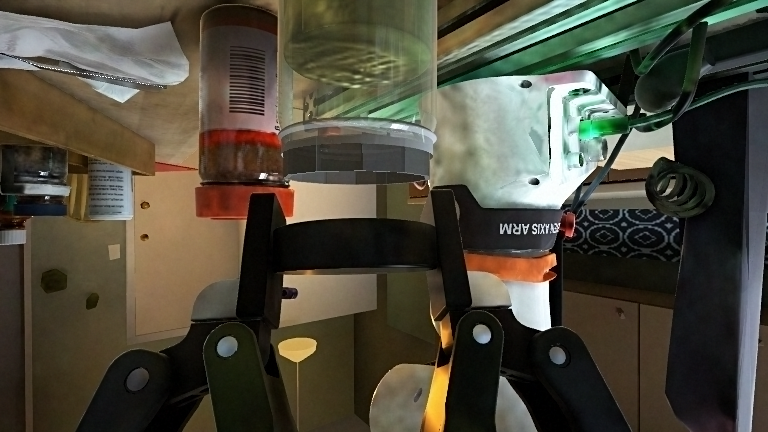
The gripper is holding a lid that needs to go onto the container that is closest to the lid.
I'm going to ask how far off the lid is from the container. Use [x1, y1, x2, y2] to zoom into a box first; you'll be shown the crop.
[220, 100, 460, 340]
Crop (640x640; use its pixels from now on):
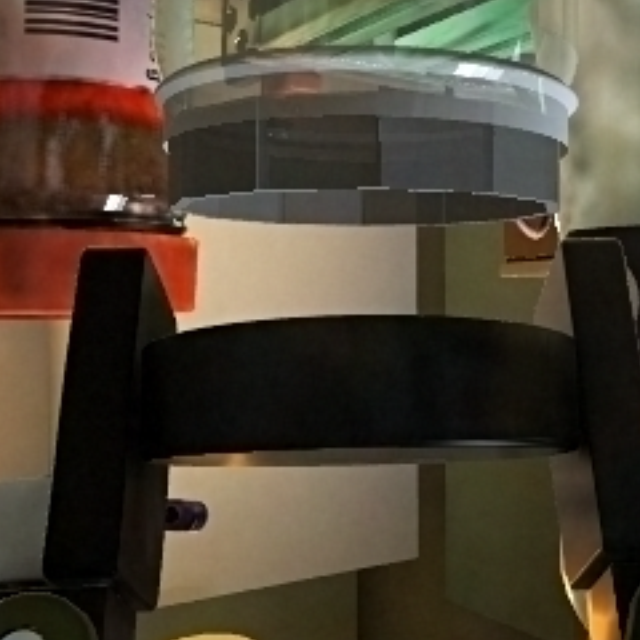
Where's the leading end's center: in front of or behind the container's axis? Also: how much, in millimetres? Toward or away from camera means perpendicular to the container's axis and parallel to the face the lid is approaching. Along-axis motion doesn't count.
Hard to tell from this view: somewhere between 1.0 mm in front and 13.0 mm behind. I'd look again from closer, or from another side.
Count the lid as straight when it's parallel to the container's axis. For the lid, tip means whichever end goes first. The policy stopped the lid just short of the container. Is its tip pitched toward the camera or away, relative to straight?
Its tip is pitched away from the camera.
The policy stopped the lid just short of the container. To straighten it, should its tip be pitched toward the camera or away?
Its tip should be pitched toward the camera.
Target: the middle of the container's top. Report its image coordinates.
(367, 210)
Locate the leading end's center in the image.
(363, 352)
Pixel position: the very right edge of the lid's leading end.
(573, 348)
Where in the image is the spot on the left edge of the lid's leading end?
(146, 356)
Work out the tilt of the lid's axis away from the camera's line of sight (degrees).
81.8 deg
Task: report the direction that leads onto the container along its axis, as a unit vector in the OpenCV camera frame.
[0.00, -1.00, -0.01]
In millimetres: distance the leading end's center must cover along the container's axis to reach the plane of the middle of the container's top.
16.4 mm
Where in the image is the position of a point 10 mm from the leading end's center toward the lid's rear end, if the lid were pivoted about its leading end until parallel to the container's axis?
(364, 436)
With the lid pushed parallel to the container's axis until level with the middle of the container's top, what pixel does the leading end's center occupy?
(363, 214)
